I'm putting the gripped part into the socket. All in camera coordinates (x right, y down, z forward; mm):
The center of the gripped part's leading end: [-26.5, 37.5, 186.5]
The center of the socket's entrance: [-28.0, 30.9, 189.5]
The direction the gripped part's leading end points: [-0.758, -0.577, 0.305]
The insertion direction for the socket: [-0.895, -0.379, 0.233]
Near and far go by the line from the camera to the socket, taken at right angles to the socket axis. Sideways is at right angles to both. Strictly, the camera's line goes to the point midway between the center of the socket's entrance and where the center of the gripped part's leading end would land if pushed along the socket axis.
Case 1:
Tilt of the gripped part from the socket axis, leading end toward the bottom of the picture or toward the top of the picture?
Up
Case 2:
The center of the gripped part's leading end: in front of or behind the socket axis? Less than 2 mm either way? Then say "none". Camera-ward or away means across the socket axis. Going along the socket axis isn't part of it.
none
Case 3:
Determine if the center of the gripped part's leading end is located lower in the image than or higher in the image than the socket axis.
Lower
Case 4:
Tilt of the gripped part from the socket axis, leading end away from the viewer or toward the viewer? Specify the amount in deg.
Away, 1 degree
